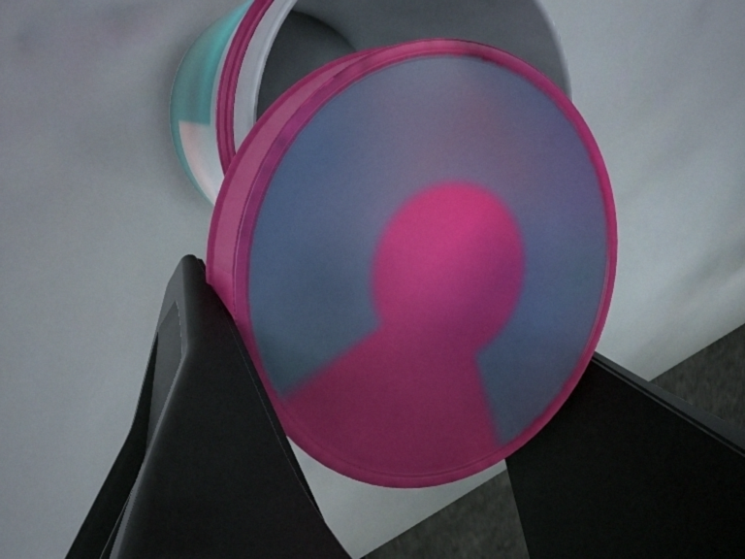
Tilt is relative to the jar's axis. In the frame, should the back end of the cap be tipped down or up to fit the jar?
down
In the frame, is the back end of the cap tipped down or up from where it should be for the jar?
up
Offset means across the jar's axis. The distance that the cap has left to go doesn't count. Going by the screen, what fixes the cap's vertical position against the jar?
Bring it higher
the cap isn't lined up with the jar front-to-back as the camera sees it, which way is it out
forward, toward the camera
